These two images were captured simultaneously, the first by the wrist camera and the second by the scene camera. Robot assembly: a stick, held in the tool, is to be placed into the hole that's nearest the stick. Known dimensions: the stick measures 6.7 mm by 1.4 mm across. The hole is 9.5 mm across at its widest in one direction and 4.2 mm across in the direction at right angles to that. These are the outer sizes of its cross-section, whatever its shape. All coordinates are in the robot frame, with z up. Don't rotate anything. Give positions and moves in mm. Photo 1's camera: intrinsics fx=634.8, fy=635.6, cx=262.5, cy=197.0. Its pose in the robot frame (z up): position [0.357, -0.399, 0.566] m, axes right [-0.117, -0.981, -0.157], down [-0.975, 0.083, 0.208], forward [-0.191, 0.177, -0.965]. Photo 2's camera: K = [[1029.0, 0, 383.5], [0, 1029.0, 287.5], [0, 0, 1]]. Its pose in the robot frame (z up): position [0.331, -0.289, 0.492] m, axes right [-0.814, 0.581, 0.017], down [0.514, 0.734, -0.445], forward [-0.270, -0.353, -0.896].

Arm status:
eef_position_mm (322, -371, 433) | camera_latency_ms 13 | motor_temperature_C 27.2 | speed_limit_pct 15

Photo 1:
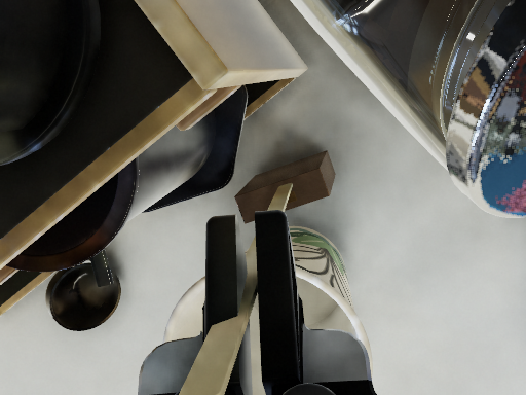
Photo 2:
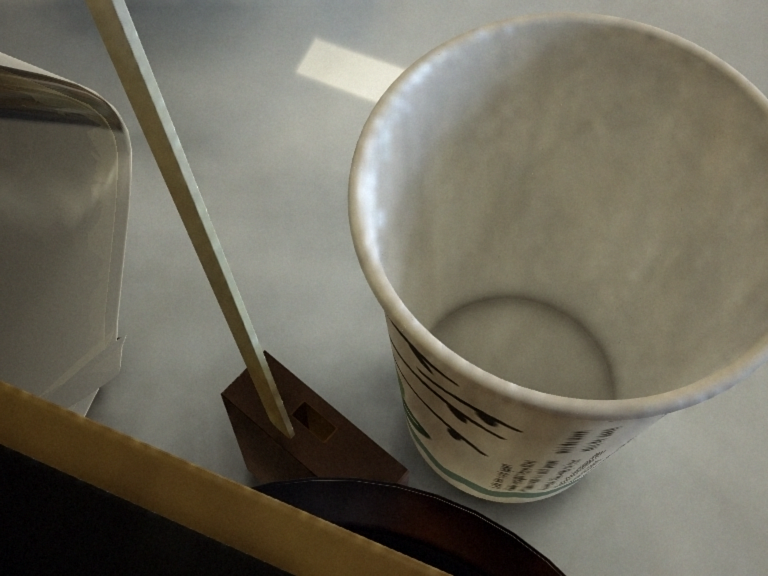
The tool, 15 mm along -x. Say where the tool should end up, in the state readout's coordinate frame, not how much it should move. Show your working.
Now at (322, -371, 433)
Move by (-15, 0, 0)
x: 322 - 15 = 307
y: -371 + 0 = -371
z: 433 + 0 = 433
Answer: (307, -371, 433)

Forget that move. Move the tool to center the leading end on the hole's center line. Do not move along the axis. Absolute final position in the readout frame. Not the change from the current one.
(315, -370, 433)
